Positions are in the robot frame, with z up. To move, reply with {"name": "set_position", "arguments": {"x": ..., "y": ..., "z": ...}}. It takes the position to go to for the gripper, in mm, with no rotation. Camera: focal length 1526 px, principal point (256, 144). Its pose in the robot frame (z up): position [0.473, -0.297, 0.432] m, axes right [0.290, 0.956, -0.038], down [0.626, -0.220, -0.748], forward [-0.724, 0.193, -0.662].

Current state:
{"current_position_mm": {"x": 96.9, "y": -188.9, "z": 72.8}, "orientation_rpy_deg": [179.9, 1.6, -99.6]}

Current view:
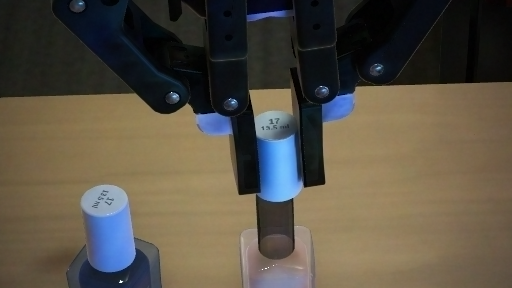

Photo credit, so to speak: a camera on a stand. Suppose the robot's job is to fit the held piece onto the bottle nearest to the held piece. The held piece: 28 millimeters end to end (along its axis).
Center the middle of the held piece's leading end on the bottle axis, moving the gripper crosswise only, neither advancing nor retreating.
{"name": "set_position", "arguments": {"x": 100.4, "y": -191.2, "z": 72.8}}
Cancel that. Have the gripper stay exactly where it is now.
{"name": "set_position", "arguments": {"x": 96.9, "y": -188.9, "z": 72.8}}
